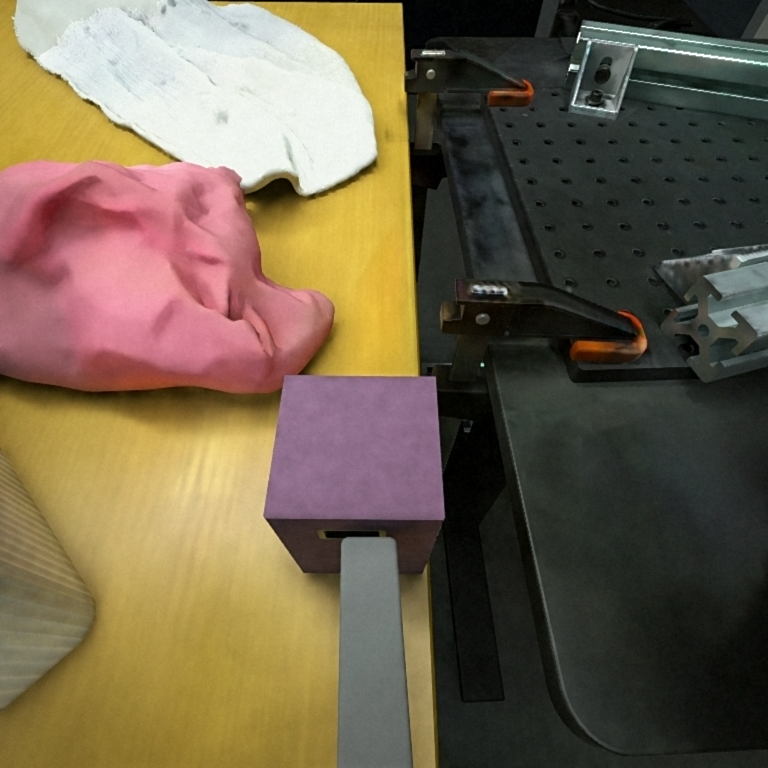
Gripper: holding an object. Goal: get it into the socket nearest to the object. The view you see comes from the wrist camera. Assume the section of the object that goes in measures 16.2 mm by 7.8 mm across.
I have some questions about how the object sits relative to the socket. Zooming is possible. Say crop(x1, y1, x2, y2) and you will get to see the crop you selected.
crop(220, 438, 550, 768)
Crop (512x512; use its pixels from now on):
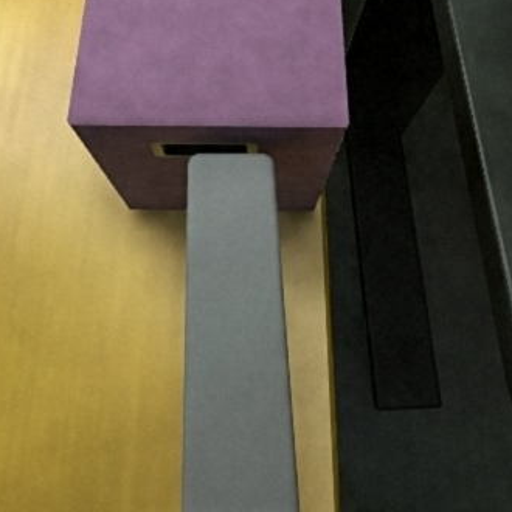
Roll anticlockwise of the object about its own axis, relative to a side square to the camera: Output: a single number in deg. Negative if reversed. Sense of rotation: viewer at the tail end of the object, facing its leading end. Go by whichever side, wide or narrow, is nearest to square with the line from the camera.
+3
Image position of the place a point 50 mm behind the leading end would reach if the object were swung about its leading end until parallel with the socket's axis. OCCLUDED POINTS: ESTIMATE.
x=221, y=493
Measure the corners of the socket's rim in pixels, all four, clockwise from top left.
x=160, y=143, x=247, y=144, x=247, y=156, x=164, y=155
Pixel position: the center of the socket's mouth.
x=204, y=150
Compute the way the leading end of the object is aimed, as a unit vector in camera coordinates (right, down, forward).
[-0.05, -0.65, 0.76]
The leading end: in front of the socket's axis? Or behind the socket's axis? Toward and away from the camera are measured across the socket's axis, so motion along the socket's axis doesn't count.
In front
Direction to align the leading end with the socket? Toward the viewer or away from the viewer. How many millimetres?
Away, 5.4 mm
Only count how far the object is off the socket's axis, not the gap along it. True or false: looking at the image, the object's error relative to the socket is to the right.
True
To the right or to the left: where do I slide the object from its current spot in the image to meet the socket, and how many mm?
To the left, 5.1 mm
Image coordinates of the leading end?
x=230, y=160
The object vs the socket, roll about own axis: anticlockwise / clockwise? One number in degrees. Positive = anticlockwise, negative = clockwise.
+3
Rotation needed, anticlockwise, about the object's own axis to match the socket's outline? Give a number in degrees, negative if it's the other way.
-3
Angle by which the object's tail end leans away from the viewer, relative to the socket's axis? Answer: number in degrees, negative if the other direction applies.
-16
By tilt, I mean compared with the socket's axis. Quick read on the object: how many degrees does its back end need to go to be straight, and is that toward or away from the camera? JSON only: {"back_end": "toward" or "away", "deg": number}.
{"back_end": "away", "deg": 16}
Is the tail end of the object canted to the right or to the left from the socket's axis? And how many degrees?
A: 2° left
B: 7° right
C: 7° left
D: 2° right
D
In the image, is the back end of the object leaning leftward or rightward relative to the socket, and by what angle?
Rightward, 2°
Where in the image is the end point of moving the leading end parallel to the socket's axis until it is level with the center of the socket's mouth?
x=230, y=143
